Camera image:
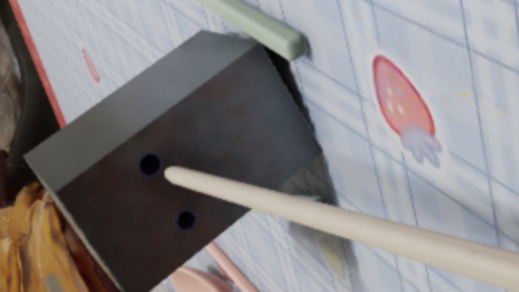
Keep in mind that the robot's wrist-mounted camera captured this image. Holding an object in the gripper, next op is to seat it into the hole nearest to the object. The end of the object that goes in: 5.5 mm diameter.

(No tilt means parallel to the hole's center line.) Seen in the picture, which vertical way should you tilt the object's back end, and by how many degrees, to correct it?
Down, 3°
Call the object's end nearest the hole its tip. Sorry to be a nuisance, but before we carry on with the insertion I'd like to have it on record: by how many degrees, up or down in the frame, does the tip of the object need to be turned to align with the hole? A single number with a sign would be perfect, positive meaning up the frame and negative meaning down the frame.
+3°
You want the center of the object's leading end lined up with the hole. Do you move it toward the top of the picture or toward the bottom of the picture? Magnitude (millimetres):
1 mm up
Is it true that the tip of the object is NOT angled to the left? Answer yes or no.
no
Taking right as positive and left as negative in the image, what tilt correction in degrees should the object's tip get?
12°
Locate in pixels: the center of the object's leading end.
(166, 172)
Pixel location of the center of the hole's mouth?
(150, 164)
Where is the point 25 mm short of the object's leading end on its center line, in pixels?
(213, 185)
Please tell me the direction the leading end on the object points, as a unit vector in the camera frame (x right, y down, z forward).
[-0.59, 0.00, 0.81]
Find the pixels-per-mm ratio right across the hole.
3.2
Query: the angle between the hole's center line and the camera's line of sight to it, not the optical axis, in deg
22
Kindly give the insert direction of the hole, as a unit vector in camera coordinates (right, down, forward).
[-0.41, -0.05, 0.91]
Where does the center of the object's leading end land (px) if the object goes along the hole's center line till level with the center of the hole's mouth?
(160, 167)
